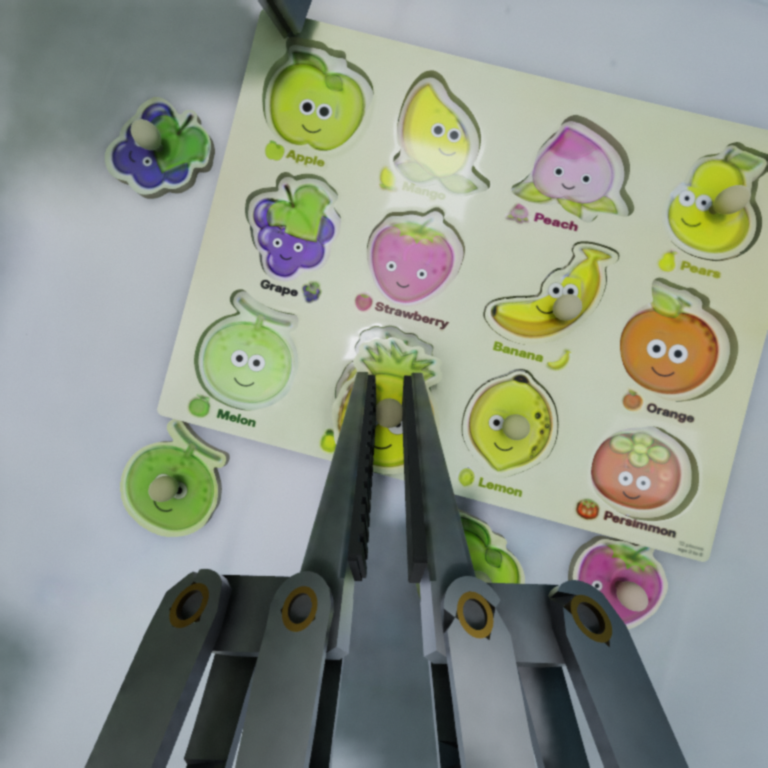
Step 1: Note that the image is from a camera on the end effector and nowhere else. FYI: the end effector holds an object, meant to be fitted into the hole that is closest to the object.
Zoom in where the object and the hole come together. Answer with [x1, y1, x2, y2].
[240, 190, 550, 500]
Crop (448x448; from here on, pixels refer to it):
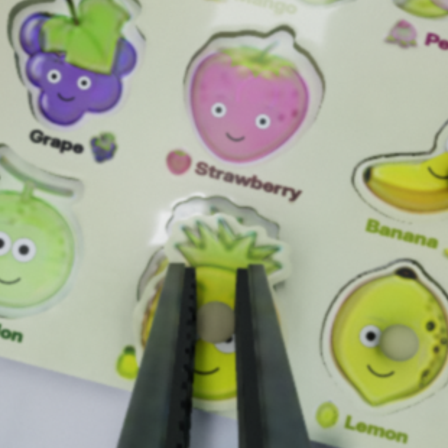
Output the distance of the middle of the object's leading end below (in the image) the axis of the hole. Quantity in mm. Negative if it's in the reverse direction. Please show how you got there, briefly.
Leading end at (214, 311), hole at (212, 283)
Gap along the axis ≈ 14.3 mm
Pushed straight in, it lands at (213, 308)
Its miss has a component of 24.9 px down in the image
Scale that way ≈ 2.75 px/mm
Offset = 24.9 / 2.75 = 9.1 mm
=> 9.1
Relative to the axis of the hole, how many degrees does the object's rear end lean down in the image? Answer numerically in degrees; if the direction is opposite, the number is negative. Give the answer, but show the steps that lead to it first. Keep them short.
Leading end at (214, 311)
10 mm back along its center line: (214, 317)
If it were straight, that would be at (214, 314)
The difference has a component of 3.3 px down in the image
At about 3.36 px/mm, that's 3.3 / 3.36 = 1.0 mm
Its rear end leans asin(1.0 / 10) = 6° that way, so its leading end points up in the image
=> 6
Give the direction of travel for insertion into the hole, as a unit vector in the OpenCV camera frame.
[0.01, 0.01, 1.00]
